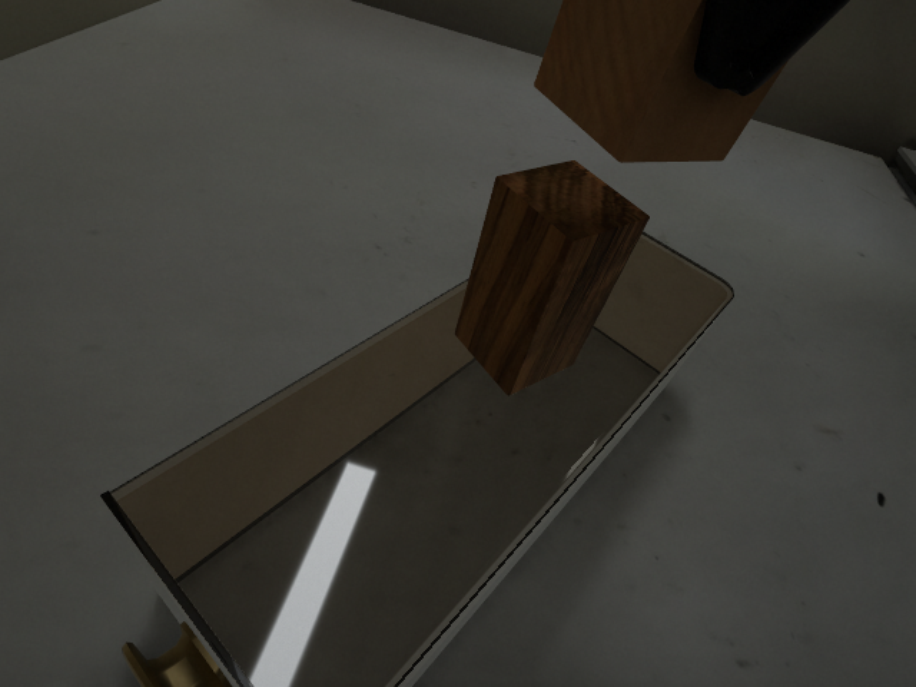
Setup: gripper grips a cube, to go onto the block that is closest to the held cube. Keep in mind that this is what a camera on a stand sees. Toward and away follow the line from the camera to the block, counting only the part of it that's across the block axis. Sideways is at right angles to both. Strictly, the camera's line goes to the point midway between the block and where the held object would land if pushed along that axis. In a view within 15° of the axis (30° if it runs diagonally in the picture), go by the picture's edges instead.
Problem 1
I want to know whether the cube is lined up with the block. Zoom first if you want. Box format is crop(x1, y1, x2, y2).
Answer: crop(290, 0, 860, 570)
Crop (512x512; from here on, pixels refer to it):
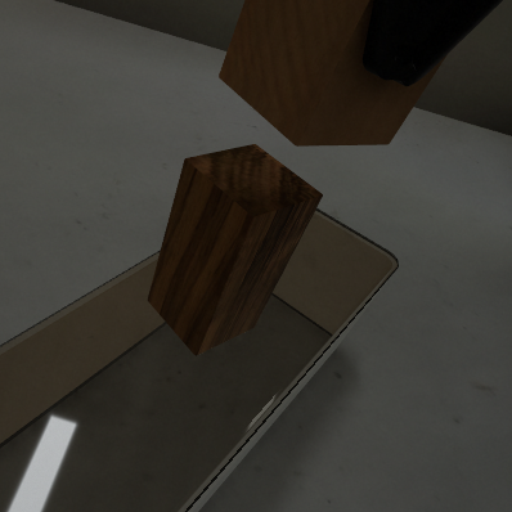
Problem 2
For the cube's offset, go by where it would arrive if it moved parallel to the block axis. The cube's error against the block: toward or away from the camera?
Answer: Toward
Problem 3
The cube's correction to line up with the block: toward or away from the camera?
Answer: Away
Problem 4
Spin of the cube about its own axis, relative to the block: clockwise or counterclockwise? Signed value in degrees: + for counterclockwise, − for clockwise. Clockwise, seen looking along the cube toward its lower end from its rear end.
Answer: -8
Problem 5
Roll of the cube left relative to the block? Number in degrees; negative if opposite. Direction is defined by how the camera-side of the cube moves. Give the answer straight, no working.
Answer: +8
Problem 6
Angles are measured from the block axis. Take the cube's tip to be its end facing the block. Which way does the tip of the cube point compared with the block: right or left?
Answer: Left
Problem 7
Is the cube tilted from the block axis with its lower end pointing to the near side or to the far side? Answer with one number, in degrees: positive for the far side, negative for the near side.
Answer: -2
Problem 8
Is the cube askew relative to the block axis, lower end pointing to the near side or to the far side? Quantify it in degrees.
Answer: 2° to the near side
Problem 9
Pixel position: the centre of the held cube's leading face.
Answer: [302, 111]
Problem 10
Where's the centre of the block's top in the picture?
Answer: [254, 176]
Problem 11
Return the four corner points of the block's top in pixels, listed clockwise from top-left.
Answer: [183, 157], [255, 142], [325, 194], [253, 217]
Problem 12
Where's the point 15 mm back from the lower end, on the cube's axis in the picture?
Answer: [336, 41]
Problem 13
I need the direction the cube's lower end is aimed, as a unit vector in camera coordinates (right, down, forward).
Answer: [-0.25, 0.68, 0.69]
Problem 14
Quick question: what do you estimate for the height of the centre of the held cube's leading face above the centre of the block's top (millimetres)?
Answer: 25.5
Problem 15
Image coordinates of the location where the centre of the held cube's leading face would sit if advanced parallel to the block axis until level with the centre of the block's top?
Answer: [262, 204]
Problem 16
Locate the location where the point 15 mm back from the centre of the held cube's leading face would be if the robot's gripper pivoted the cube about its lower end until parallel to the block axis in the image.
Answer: [332, 40]
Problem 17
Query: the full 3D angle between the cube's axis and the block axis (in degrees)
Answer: 4
